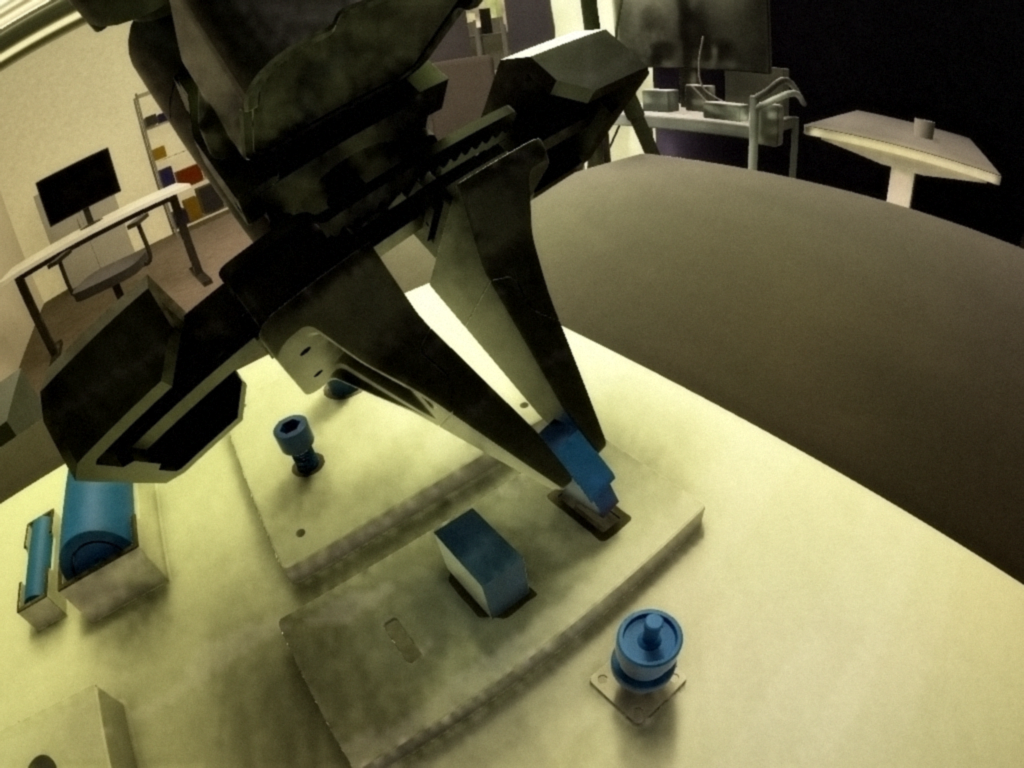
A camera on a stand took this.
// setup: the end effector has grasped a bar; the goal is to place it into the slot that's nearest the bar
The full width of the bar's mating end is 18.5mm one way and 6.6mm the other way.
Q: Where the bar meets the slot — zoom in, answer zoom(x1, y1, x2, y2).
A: zoom(460, 390, 640, 570)
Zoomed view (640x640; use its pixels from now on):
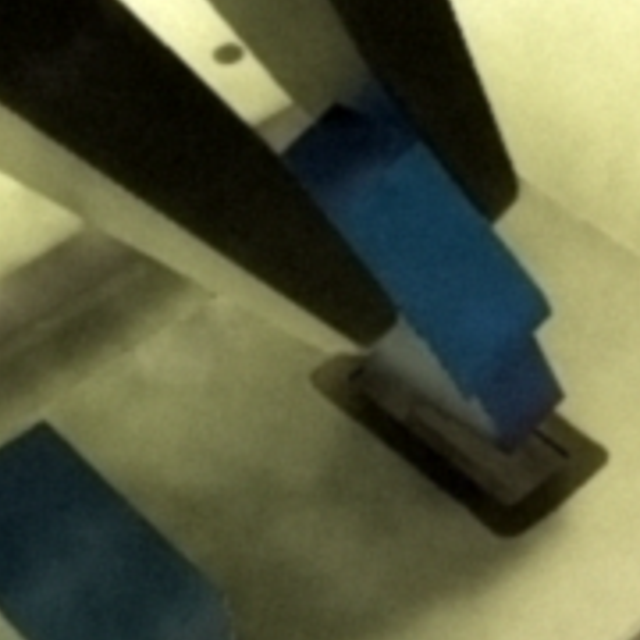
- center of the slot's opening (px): (457, 416)
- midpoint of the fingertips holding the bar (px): (431, 272)
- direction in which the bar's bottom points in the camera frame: [0.44, 0.75, 0.50]
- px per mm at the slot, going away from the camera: 9.4
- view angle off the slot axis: 40°
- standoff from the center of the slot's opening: 4 mm
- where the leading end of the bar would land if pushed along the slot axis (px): (460, 411)
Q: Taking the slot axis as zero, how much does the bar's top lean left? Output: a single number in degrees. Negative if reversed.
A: 20
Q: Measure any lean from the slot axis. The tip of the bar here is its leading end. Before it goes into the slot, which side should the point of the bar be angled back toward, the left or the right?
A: It should be angled back toward the left.
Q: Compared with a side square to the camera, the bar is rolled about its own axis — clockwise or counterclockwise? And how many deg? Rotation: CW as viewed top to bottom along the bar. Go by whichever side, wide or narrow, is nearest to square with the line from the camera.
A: counterclockwise, 23°
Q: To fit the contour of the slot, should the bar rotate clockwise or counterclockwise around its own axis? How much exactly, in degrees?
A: 0°
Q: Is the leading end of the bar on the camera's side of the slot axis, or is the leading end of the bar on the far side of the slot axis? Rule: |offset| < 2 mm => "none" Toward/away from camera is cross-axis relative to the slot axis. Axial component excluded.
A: none
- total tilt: 20°
